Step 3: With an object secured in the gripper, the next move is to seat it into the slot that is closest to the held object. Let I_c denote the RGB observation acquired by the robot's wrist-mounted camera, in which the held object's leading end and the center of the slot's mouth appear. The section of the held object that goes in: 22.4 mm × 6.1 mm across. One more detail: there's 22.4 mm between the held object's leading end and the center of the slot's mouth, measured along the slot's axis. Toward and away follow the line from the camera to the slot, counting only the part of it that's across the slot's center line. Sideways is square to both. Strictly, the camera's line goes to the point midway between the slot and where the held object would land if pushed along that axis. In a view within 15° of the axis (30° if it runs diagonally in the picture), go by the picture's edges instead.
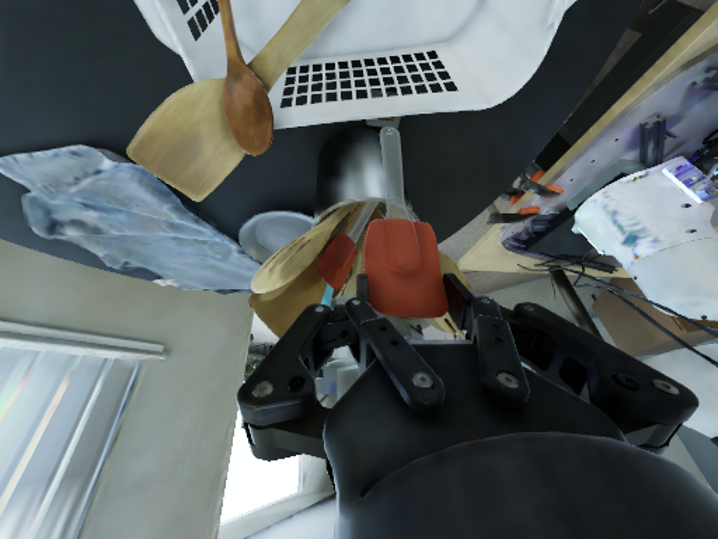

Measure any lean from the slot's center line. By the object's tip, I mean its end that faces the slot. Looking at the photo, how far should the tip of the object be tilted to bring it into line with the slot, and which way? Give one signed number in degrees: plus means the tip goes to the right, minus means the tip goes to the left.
-3.7°
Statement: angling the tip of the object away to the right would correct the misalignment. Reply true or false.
false
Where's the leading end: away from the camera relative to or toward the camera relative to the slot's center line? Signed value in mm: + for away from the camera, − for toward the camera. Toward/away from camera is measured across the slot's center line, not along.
1.8
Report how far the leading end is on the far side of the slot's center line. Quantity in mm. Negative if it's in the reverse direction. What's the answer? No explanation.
1.8
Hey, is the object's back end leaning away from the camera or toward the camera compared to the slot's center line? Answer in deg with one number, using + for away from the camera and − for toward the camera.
-5.5
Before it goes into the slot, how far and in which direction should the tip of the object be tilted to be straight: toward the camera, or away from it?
5.5° toward the camera
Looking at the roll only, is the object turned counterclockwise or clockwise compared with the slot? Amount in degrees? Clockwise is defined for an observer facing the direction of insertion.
counterclockwise, 5.8 deg
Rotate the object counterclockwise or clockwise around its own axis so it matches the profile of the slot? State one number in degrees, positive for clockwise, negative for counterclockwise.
5.8
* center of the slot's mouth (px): (386, 117)
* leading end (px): (388, 128)
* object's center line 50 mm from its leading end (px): (391, 149)
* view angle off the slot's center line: 27.6 deg
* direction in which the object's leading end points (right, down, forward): [0.02, -0.81, 0.58]
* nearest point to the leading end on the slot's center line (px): (388, 127)
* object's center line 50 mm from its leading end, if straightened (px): (395, 152)
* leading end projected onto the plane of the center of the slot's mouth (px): (386, 119)
